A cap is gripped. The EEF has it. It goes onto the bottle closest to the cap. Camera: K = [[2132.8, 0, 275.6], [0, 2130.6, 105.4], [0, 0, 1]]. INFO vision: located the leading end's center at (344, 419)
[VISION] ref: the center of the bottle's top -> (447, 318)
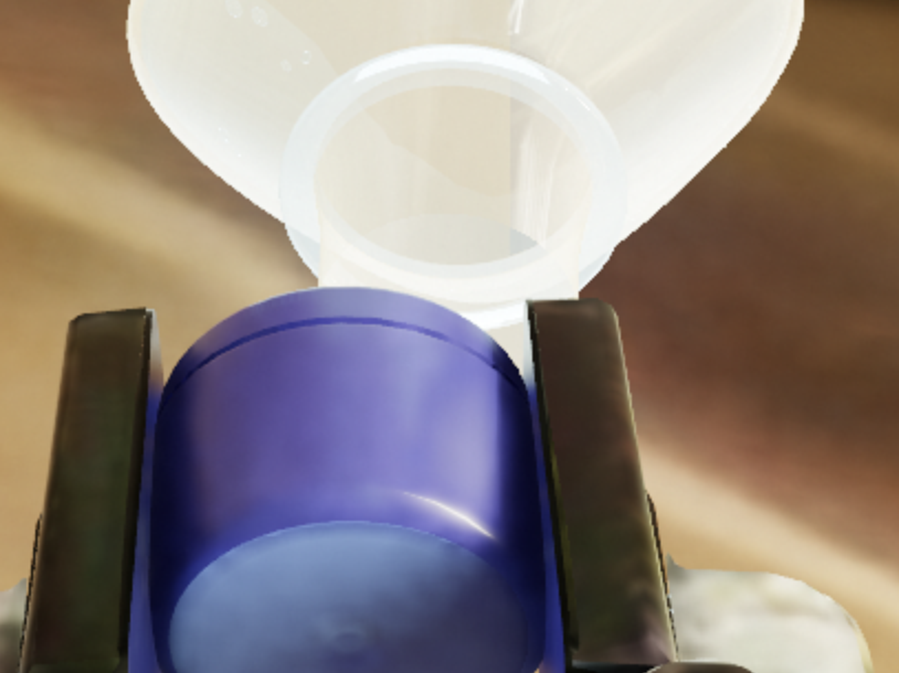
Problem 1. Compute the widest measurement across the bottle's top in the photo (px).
260
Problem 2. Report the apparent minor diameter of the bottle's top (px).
199
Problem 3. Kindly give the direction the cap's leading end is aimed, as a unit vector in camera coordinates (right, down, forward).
[0.01, -0.60, 0.80]
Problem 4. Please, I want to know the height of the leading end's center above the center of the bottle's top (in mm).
22.6
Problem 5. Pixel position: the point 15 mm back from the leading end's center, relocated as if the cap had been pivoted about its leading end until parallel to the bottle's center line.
(331, 560)
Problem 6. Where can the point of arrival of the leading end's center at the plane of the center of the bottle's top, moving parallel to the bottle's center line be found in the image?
(361, 243)
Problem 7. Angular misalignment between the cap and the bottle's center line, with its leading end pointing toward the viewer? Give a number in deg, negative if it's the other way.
3
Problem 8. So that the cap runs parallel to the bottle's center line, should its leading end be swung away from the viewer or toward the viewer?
away
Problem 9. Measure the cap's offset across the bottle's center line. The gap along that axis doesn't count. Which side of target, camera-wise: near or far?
Near.
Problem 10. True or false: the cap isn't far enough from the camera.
True
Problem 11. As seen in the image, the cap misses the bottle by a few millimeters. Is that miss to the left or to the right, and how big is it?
To the left, 7.9 mm
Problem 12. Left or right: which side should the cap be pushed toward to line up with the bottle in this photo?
right
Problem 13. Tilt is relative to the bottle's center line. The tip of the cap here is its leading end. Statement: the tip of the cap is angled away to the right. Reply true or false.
false
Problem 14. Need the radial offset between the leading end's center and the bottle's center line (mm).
11.0
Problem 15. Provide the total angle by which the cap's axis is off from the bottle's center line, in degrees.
5
